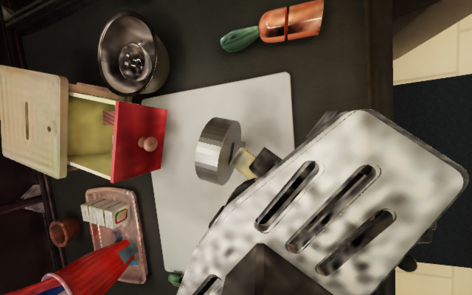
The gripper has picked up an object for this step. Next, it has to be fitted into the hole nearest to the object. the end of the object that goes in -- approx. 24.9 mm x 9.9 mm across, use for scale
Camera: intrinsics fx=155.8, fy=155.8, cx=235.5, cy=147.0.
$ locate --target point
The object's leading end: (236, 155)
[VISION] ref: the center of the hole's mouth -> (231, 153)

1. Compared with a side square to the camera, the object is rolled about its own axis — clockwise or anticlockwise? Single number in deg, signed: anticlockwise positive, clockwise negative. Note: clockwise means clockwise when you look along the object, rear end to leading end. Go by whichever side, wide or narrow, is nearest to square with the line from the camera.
18

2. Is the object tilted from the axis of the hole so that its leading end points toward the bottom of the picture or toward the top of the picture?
up

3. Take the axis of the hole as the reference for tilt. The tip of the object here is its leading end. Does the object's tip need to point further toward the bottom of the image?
Yes

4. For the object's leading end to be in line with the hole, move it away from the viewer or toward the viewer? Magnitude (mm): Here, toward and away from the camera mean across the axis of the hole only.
Can't tell exactly from this view: probably between 10.0 mm toward and 9.0 mm away. I'd look again from closer, or from another side.
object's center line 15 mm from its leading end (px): (245, 162)
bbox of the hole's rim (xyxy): [228, 142, 234, 164]
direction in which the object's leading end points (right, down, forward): [-0.76, -0.59, 0.28]
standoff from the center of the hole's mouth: 5.1 mm
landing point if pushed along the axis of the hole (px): (232, 154)
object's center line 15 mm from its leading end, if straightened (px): (248, 158)
